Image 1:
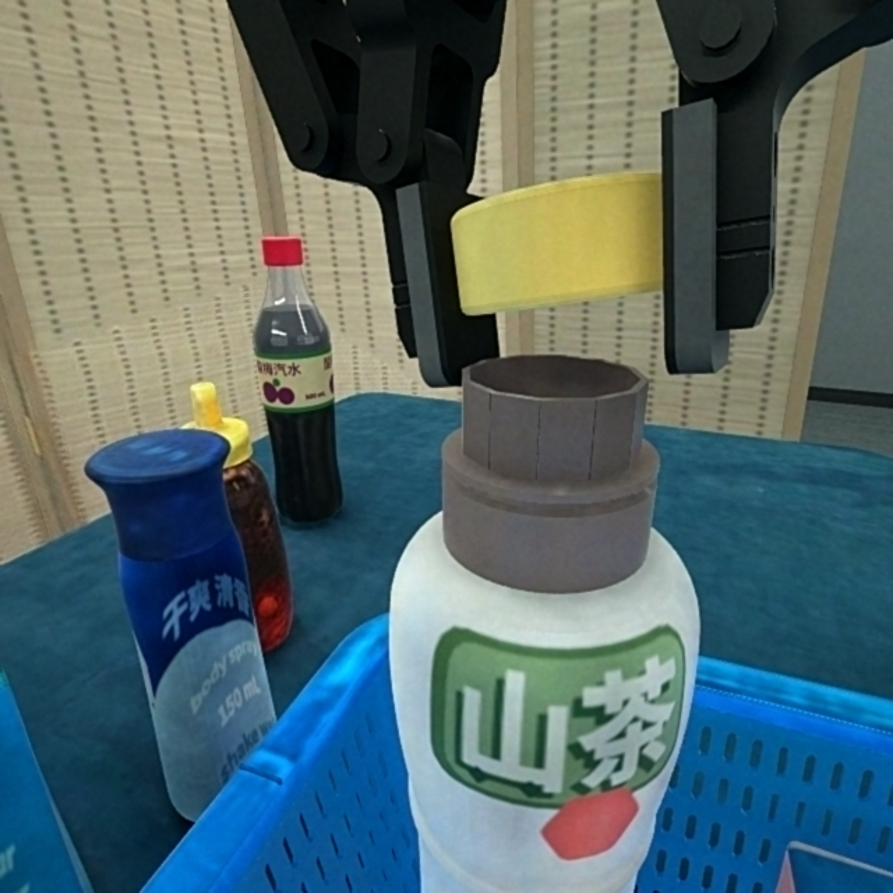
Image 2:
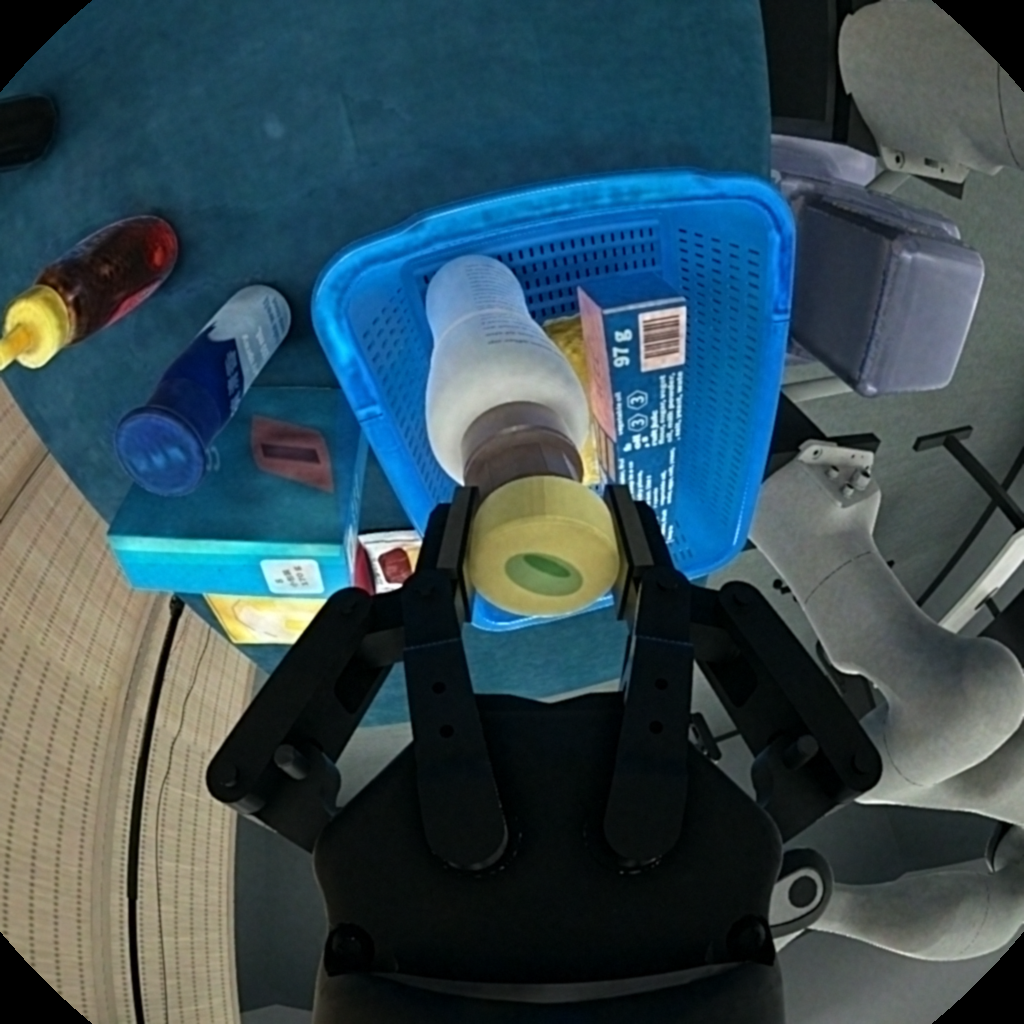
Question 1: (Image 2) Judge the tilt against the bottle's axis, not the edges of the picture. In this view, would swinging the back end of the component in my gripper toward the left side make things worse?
Yes

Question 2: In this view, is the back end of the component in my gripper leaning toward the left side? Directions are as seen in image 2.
Yes

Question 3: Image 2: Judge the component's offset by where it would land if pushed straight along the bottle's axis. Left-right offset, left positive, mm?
-1 mm

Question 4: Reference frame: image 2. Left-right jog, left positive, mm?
1 mm

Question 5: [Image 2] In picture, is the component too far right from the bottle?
Yes

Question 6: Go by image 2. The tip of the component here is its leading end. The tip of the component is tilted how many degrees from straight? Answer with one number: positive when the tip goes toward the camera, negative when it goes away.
-5°

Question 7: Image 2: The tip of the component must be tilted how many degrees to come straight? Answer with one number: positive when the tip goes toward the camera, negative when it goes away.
+5°

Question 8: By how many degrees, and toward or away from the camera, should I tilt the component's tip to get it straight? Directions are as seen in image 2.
5 degrees, toward the camera.

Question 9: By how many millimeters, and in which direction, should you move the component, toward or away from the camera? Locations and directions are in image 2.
6 mm away from the camera

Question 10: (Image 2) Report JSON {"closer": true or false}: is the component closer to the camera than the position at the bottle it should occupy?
{"closer": true}

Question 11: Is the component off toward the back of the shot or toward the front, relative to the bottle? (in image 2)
Toward the front
